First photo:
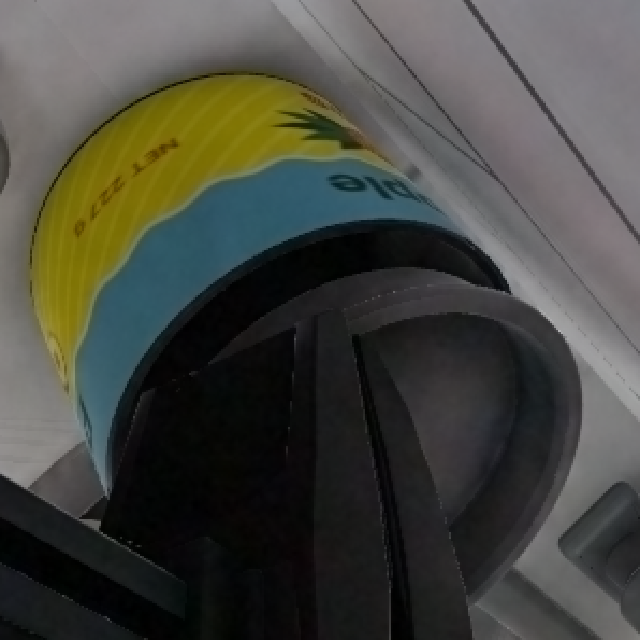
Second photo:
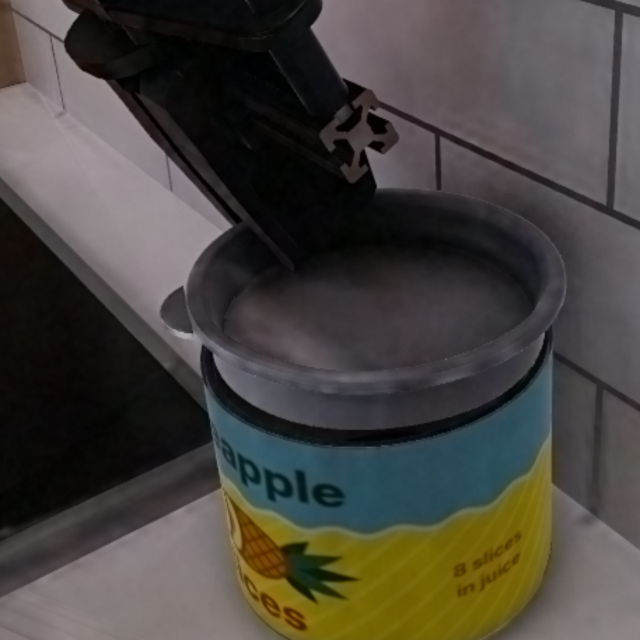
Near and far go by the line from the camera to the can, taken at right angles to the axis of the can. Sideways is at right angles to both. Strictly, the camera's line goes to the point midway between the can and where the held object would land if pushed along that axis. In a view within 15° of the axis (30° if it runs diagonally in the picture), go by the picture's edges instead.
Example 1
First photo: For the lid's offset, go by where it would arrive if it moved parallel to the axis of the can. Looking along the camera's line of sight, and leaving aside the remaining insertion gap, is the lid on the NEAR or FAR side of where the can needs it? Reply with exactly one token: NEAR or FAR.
FAR

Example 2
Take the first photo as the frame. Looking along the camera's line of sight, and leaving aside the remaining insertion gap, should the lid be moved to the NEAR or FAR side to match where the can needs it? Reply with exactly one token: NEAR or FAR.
NEAR
